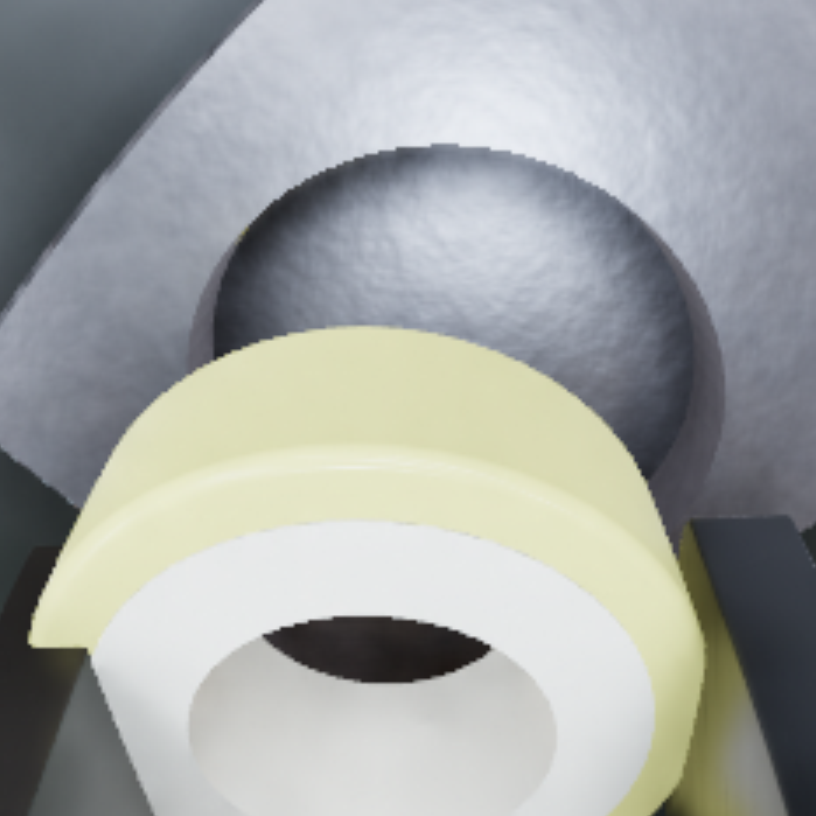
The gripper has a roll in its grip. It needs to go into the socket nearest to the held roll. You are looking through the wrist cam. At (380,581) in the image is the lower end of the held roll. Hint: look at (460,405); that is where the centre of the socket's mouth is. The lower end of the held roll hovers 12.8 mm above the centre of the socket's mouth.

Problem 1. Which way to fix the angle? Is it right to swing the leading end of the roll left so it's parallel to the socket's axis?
no
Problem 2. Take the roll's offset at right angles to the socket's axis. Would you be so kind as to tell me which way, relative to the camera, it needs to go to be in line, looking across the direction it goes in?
Toward the camera
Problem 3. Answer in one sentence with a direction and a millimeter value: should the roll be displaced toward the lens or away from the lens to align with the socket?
It should be displaced 8.6 mm toward the lens.
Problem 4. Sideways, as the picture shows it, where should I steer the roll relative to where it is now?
Further right
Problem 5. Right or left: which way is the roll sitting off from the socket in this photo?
left
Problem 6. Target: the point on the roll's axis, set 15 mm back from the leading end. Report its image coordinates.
(384,730)
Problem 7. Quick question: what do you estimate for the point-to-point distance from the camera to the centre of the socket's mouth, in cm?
7.0 cm
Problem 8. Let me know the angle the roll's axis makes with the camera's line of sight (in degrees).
37°
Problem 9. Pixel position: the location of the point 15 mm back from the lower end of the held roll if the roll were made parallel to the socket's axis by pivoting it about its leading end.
(367,723)
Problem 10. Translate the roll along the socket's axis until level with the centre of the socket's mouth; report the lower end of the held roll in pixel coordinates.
(388,496)
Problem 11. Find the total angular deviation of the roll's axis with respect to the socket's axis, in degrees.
5°
